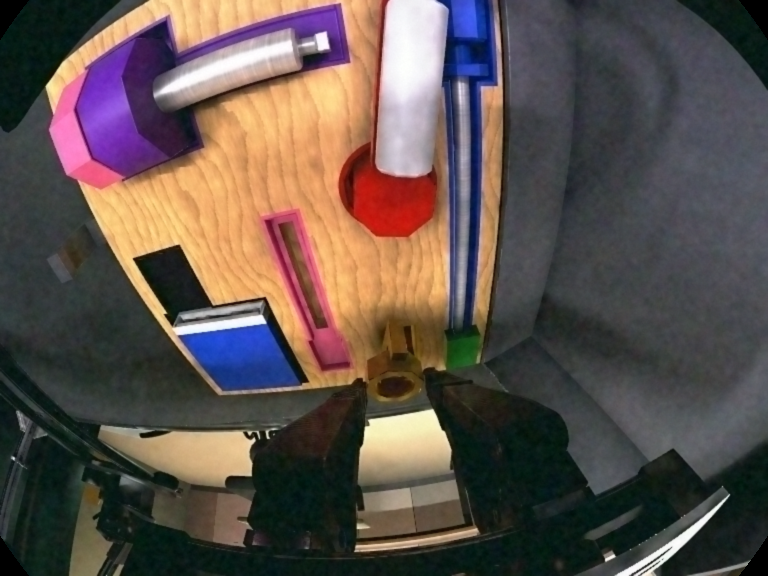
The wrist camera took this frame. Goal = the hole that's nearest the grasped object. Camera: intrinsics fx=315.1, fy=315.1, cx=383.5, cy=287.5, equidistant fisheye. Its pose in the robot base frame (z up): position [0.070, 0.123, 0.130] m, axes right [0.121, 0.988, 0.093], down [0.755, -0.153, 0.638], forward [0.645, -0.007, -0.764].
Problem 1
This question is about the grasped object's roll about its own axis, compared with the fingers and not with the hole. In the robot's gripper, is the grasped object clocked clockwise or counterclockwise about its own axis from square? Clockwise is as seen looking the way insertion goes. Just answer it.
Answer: clockwise
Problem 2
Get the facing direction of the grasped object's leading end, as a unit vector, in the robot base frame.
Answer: [0.02, 0.01, -1.00]
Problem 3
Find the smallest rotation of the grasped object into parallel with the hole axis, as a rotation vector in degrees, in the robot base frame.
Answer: [-1, 1, 0]
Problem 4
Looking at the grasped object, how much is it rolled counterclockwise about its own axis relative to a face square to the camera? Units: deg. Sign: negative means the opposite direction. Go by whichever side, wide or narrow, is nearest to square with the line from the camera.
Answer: -13
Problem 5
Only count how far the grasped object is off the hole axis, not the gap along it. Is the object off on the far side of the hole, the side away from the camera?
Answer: No
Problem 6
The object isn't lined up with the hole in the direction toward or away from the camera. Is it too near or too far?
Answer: Too near
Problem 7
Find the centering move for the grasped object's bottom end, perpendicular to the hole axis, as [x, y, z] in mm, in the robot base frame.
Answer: [9.9, 9.3, 0.0]
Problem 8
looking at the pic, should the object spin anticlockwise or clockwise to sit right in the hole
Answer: anticlockwise
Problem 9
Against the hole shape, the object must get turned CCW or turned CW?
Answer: CCW
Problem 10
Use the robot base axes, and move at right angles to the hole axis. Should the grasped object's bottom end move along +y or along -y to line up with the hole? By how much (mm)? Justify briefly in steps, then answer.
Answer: Move right ≈ 9.2 mm, along [-0.01, 1.00, 0.00]
Move to the far side ≈ 10.1 mm, along [1.00, 0.01, 0.00]
y: 9.2 × 1.0 + 10.1 × 0.01 = 9.3 mm
Answer: 9.3 mm +y
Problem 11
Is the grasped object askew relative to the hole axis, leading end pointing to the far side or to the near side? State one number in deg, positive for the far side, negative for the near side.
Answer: 1
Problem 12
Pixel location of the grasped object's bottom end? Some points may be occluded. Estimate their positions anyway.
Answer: (389,342)
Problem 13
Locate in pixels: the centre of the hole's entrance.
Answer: (408,350)
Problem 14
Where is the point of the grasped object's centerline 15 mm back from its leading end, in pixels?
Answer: (392,365)
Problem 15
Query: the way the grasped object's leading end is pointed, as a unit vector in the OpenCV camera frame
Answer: [-0.08, -0.63, 0.78]
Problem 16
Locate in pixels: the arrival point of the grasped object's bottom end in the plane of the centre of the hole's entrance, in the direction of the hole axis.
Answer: (389,341)
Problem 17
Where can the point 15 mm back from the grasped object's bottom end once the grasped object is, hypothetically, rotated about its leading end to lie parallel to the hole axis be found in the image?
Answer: (392,365)
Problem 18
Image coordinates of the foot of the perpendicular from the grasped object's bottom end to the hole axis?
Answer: (408,351)
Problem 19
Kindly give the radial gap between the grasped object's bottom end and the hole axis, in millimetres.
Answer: 13.6
